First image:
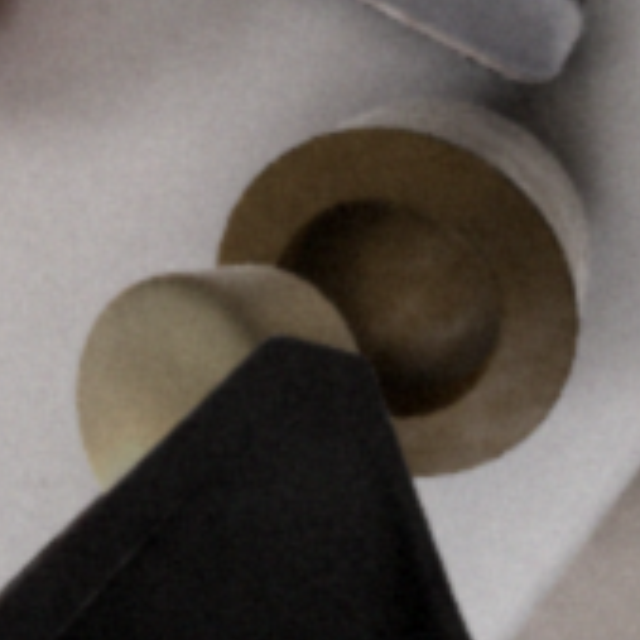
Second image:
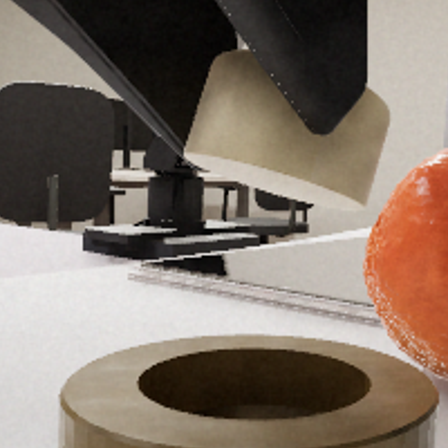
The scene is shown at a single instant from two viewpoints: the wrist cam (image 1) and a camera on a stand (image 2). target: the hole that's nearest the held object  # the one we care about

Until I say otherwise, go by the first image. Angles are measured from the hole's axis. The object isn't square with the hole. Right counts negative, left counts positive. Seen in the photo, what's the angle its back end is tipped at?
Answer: 11°

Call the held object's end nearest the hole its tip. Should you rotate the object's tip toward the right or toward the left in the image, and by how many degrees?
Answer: Toward the left, 11°

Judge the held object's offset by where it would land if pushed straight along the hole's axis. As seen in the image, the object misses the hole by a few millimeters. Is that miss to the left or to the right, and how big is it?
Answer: To the left, 7.1 mm

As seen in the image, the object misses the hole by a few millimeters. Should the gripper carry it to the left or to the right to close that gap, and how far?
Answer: To the right, 7.1 mm

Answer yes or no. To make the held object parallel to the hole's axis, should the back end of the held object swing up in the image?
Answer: no

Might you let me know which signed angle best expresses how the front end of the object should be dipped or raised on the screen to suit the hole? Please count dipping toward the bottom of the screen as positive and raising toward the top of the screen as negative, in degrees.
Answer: -12°
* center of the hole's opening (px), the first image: [379, 311]
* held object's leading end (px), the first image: [258, 386]
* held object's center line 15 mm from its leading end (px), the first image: [180, 412]
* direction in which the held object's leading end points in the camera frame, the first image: [0.57, -0.03, 0.82]
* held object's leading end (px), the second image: [275, 184]
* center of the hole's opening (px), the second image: [257, 378]
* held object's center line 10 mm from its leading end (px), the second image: [293, 125]
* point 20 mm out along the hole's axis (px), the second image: [263, 248]
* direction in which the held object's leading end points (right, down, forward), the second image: [-0.27, 0.96, -0.12]
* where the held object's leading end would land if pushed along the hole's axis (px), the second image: [266, 365]
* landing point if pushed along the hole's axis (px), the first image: [334, 305]
